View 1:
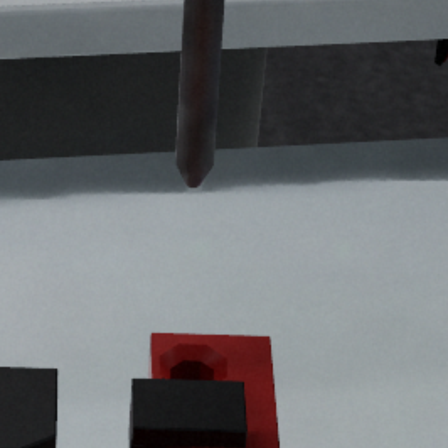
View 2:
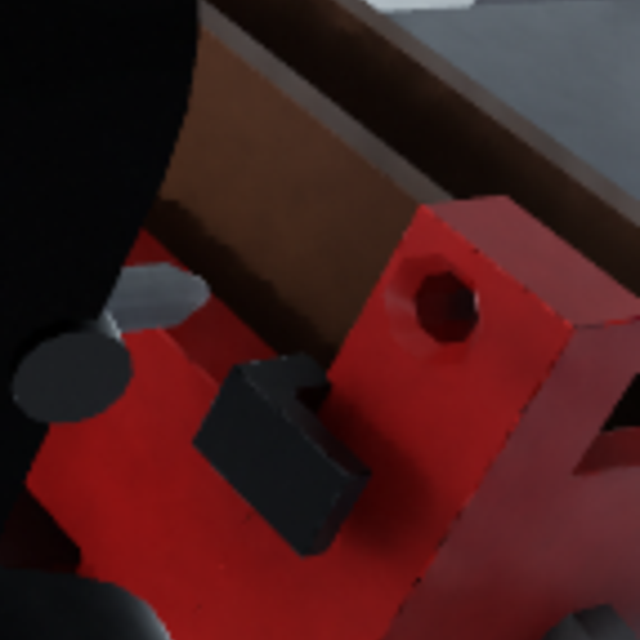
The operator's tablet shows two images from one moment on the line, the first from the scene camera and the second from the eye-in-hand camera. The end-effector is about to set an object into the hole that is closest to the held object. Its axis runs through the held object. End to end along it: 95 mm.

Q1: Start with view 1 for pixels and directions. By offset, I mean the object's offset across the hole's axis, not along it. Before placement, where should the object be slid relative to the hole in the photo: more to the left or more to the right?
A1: It should be slid more to the right.
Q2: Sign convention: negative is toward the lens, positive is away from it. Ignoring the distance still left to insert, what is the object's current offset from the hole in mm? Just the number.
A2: 5.2
